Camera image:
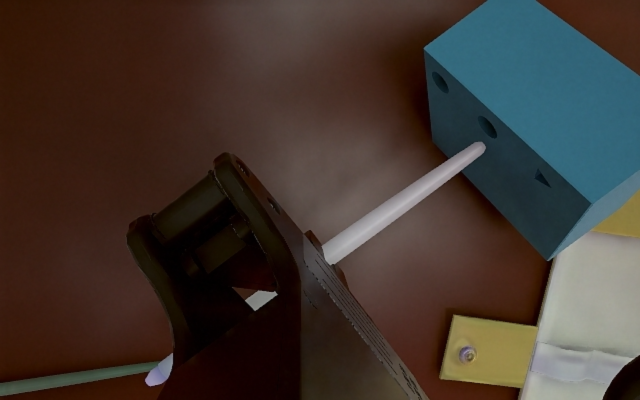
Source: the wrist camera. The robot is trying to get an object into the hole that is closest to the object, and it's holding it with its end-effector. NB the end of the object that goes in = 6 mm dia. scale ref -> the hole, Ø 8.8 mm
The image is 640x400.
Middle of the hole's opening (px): [487, 127]
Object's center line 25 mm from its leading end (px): [420, 189]
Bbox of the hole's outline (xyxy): [477, 115, 497, 138]
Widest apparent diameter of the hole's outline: 28 px
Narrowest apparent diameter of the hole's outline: 11 px
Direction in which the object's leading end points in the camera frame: [0.80, -0.59, -0.11]
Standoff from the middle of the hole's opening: 2 mm
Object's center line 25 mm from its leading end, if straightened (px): [422, 189]
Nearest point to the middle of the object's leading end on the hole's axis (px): [480, 131]
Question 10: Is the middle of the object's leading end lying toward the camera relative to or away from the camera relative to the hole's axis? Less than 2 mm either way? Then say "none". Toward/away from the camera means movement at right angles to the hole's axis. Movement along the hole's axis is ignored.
Away
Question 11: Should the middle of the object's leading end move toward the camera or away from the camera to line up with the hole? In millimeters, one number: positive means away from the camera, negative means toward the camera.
-6
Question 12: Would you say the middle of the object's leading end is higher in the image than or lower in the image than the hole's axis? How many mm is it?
4 mm lower
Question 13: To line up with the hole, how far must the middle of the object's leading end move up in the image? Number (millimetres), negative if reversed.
+4
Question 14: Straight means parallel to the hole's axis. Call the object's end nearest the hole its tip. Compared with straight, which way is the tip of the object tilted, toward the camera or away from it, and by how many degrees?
Toward the camera, 6°
